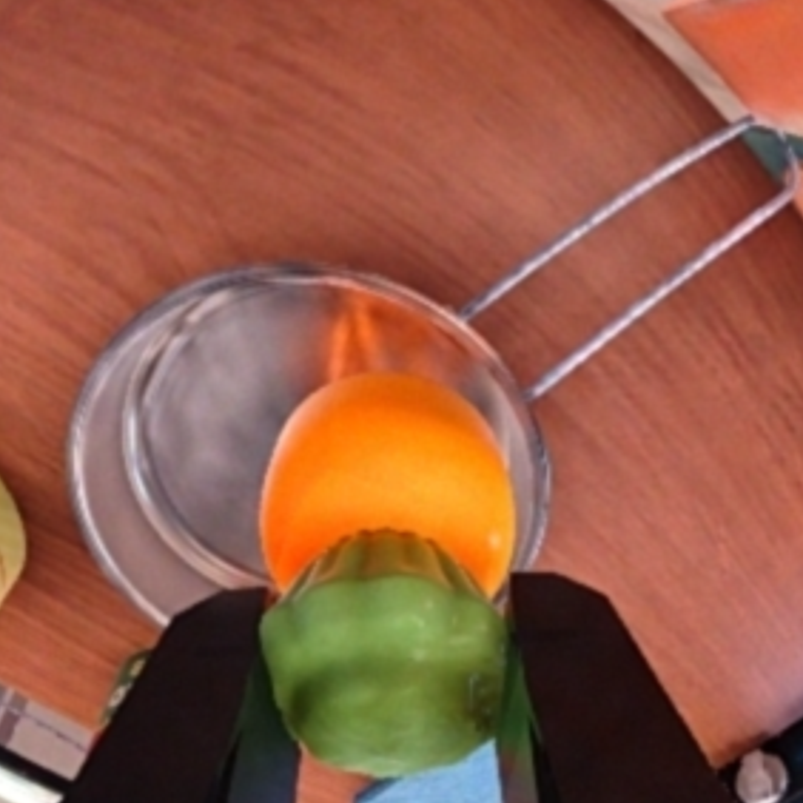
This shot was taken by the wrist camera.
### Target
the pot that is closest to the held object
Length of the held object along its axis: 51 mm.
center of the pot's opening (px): [297, 520]
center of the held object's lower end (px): [388, 471]
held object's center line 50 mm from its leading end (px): [383, 739]
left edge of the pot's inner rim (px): [79, 499]
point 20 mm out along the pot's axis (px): [282, 588]
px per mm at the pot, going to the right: 5.1
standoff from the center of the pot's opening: 5.8 mm
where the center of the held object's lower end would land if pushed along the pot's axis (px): [388, 456]

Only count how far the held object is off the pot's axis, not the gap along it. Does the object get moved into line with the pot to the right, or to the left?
left

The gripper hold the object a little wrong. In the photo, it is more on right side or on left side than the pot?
Right side

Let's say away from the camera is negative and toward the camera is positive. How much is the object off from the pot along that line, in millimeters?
+16.4 mm

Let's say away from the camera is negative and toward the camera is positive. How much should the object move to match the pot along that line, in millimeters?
-16.4 mm

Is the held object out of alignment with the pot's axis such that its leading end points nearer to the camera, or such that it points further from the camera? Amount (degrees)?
nearer, 4.6°

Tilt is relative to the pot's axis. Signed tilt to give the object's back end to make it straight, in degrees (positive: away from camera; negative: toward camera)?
-4.6°
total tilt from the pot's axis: 4.6°
